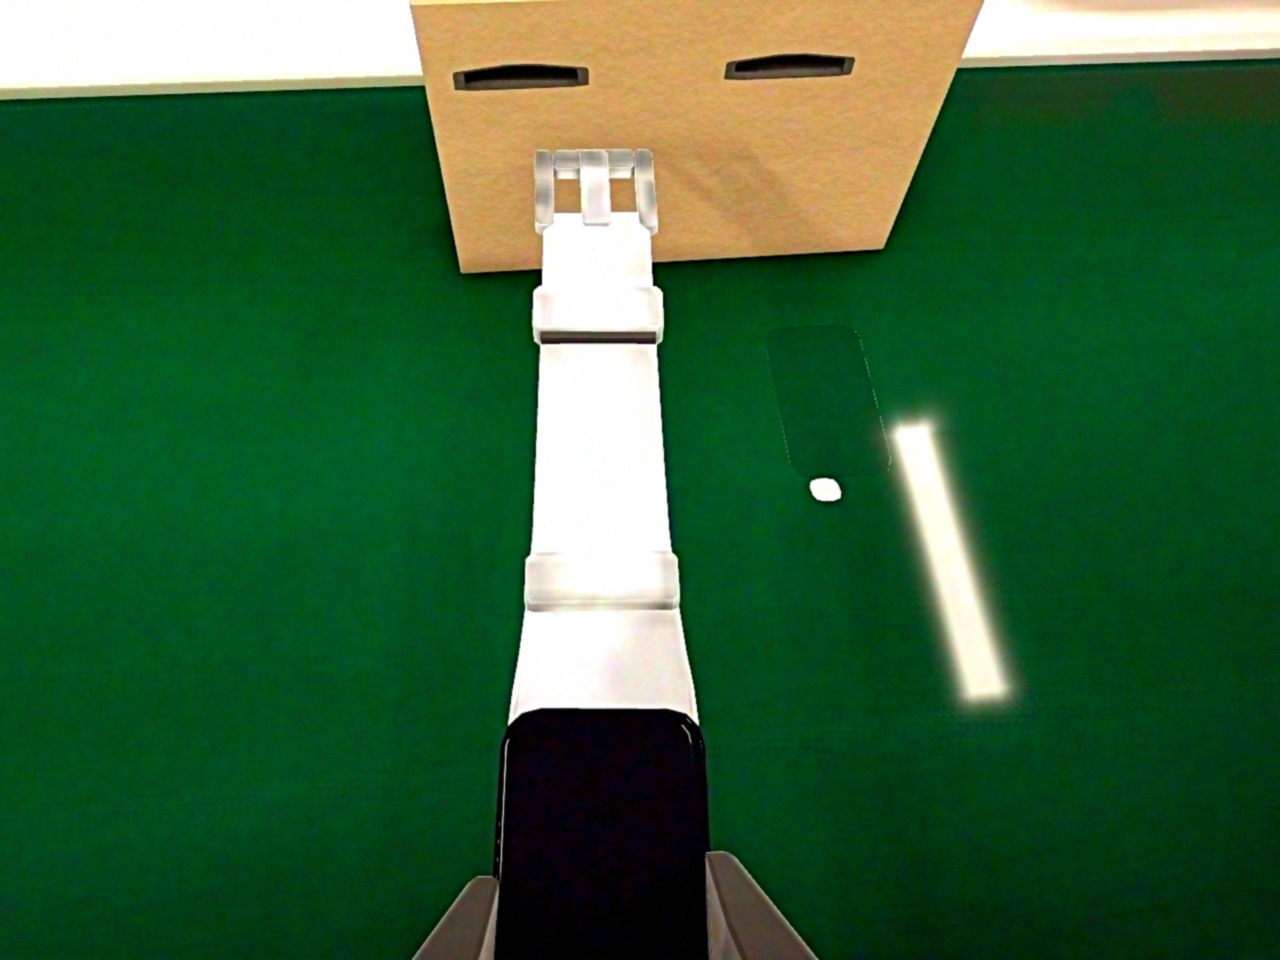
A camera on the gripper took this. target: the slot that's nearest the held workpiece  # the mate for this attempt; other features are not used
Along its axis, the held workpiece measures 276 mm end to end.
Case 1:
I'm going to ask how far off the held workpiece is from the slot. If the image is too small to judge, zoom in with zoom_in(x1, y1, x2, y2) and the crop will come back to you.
zoom_in(360, 0, 940, 580)
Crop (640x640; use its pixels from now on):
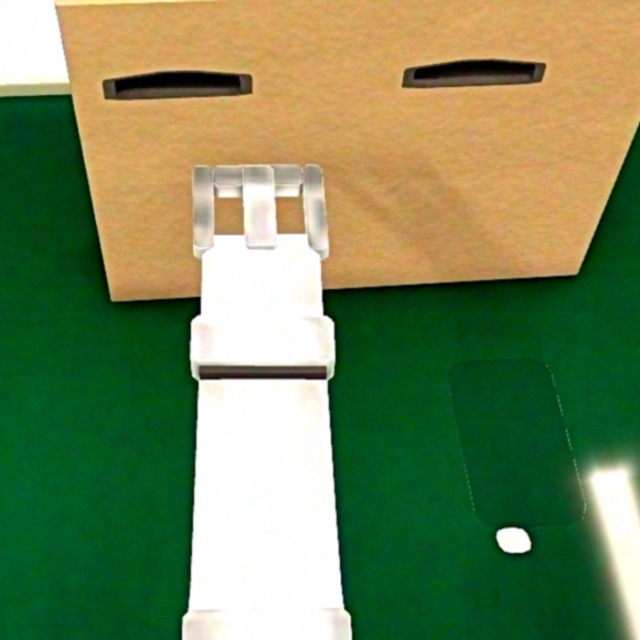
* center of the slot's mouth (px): [178, 84]
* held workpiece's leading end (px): [258, 166]
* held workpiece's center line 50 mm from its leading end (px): [256, 431]
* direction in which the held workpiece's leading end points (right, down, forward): [-0.02, -0.89, 0.46]
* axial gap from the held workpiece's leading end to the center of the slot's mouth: 28 mm
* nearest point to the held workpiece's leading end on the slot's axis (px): [187, 200]
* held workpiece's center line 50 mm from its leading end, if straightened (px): [291, 431]
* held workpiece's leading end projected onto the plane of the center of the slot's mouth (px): [244, 49]
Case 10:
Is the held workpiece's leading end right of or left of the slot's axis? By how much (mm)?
right, 12 mm
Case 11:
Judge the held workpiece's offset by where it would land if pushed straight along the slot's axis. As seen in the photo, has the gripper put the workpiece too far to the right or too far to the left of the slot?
It has put it too far to the right.
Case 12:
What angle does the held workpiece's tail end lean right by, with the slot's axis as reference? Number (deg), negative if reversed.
-5.5
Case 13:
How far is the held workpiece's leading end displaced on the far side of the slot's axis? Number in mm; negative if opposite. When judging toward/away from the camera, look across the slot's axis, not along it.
-6
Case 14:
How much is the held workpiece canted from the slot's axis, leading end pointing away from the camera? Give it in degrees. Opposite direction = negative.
+0.6
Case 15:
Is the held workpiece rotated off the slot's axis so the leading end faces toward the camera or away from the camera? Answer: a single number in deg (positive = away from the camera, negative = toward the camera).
+0.6
